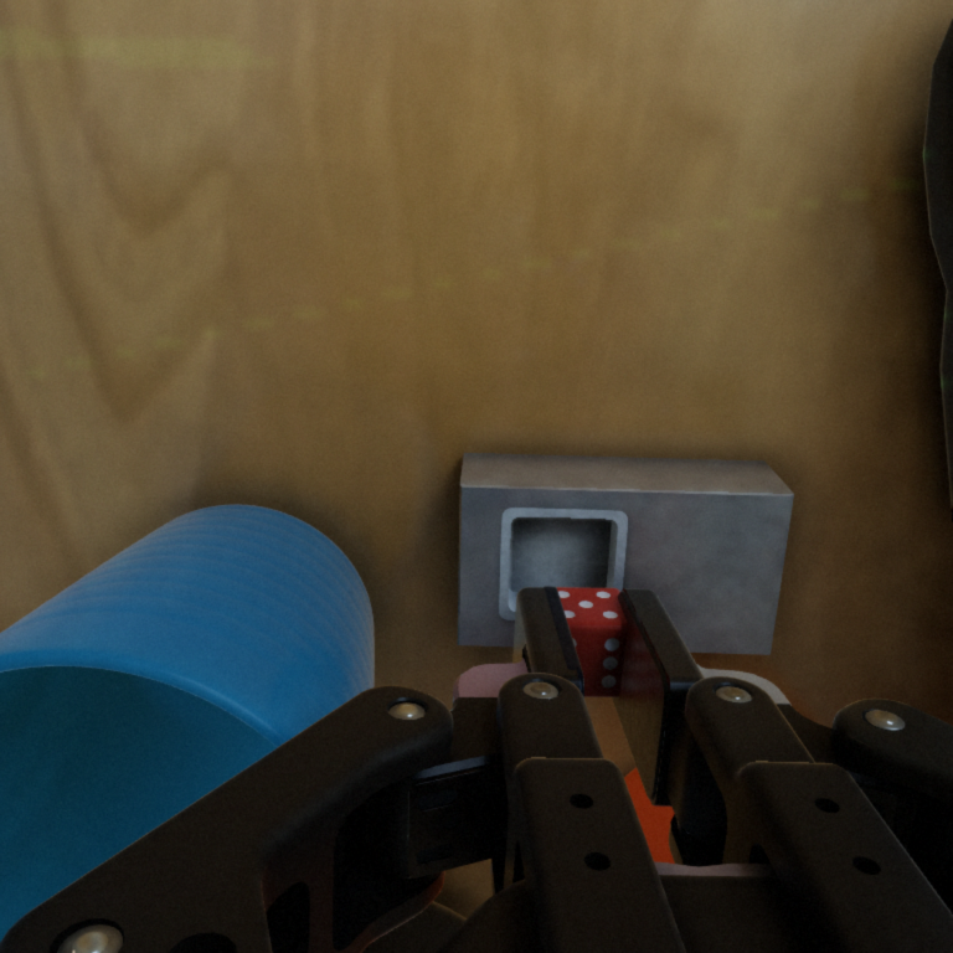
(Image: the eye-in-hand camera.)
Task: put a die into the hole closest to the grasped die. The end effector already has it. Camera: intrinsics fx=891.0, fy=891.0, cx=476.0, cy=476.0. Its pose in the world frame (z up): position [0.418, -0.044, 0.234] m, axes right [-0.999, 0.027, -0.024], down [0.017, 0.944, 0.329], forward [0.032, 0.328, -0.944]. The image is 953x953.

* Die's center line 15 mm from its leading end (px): [588, 661]
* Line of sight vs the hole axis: 25.3°
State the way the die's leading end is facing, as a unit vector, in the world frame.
[0.05, -0.02, -1.00]
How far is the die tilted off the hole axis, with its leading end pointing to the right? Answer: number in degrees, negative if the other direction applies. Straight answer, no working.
-2.7
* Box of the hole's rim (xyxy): [507, 516, 618, 615]
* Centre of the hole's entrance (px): [562, 566]
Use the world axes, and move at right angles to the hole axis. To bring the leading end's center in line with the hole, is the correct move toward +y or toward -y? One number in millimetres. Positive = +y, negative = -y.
-6.8
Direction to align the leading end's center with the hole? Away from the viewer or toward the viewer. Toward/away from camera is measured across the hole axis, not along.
Toward
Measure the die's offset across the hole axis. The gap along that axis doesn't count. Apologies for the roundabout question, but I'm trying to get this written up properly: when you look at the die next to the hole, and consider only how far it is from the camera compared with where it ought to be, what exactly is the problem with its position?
It's too far from the camera
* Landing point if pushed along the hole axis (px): [573, 596]
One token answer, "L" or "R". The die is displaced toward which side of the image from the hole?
R
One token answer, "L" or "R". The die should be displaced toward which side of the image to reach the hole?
L
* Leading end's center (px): [577, 620]
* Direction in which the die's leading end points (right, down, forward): [-0.03, -0.34, 0.94]
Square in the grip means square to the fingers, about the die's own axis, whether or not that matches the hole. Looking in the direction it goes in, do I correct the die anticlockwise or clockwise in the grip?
clockwise
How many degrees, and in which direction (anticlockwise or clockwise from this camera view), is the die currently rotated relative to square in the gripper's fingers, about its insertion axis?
1.8°, anticlockwise
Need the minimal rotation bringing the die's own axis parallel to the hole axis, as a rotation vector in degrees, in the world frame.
[1, 3, 0]
